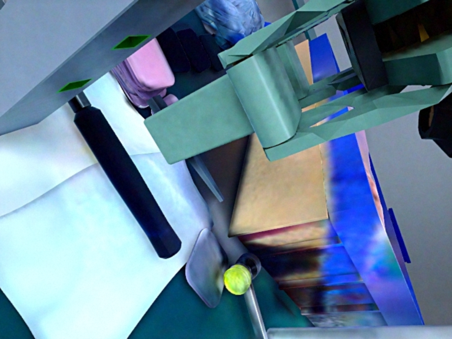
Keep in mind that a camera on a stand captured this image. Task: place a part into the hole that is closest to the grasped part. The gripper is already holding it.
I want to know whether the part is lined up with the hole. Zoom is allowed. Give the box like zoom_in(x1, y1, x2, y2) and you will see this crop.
zoom_in(80, 30, 180, 130)
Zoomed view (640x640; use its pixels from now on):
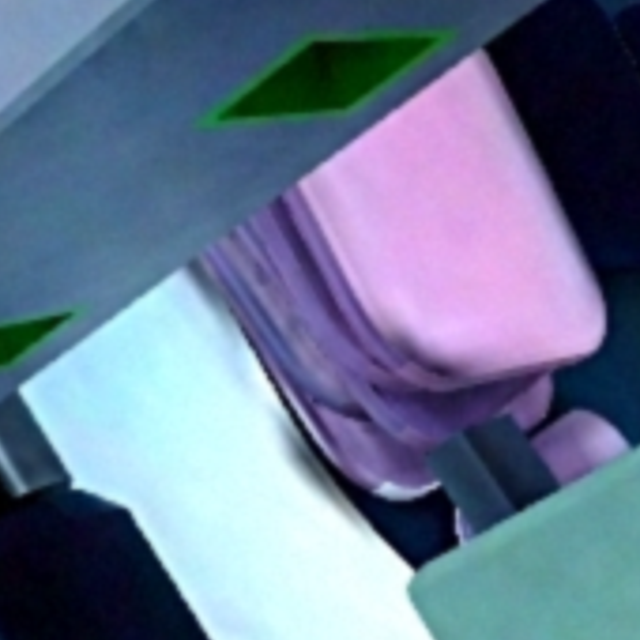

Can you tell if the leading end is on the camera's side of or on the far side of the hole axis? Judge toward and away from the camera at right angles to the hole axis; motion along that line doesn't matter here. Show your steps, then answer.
Leading end at [467, 434], hole at [331, 77]
Gap along the axis ≈ 24.5 mm
Pushed straight in, it lands at [286, 112]
Its miss has a component of 12.0 px away from the camera
Scale that way ≈ 4.14 px/mm
Offset = 12.0 / 4.14 = 2.9 mm
Answer: Far side

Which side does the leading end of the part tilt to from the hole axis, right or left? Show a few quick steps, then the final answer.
Leading end at [467, 434]
10 mm back along its center line: [545, 550]
If it were straight, that would be at [535, 556]
The difference has a component of 12.0 px right
At about 13.35 px/mm, that's 12.0 / 13.35 = 0.9 mm
Its tail end leans asin(0.9 / 10) = 5° that way, so its leading end points left
Answer: Left

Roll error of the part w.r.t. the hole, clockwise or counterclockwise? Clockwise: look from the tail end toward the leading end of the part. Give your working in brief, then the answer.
Across its leading end, its midline runs from [448, 447] to [485, 420]
Matched to the hole, that would run from [450, 447] to [483, 421]
So it's rolled about 7° clockwise
Answer: Clockwise
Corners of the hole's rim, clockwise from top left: [212, 120], [312, 41], [442, 37], [347, 108]
